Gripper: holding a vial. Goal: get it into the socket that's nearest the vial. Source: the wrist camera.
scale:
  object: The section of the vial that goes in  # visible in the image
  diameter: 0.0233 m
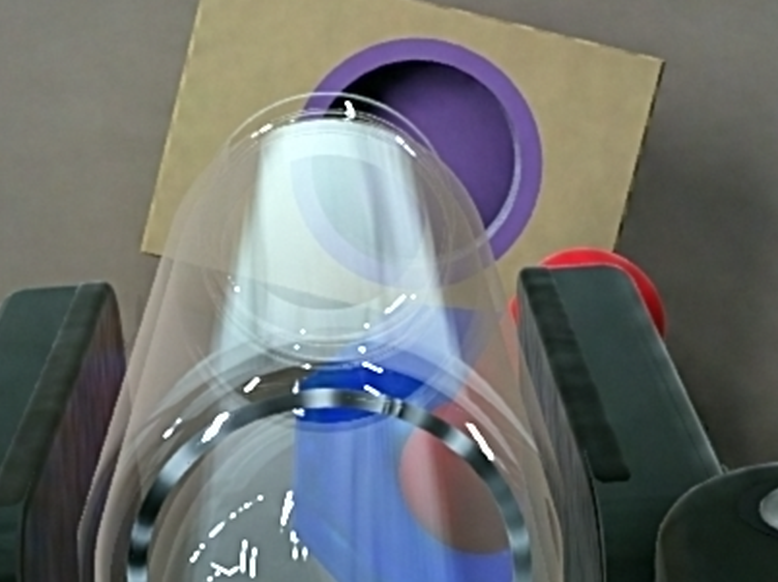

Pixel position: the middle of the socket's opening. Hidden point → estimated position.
[415, 164]
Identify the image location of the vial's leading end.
[326, 213]
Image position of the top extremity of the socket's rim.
[416, 59]
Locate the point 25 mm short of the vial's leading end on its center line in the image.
[327, 300]
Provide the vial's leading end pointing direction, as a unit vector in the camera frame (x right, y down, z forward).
[-0.01, -0.27, 0.96]
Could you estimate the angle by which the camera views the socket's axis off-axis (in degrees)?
2.1
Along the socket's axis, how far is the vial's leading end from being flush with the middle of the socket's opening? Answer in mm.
Can't tell exactly when looking along the axis: probably 54 to 78 mm. A look from the side would help.
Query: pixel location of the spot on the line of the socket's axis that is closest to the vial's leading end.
[412, 192]
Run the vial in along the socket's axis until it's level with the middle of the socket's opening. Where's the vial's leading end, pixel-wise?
[357, 178]
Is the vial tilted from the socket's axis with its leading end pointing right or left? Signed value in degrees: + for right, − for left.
-3.3
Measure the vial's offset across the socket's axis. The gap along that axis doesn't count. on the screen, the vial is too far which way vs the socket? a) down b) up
a
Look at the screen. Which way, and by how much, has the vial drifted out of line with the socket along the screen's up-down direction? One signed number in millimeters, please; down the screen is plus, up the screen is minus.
+2.0 mm
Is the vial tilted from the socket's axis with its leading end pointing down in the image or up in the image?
Up
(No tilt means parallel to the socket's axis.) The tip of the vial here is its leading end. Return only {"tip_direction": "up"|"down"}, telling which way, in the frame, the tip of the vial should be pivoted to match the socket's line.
{"tip_direction": "down"}
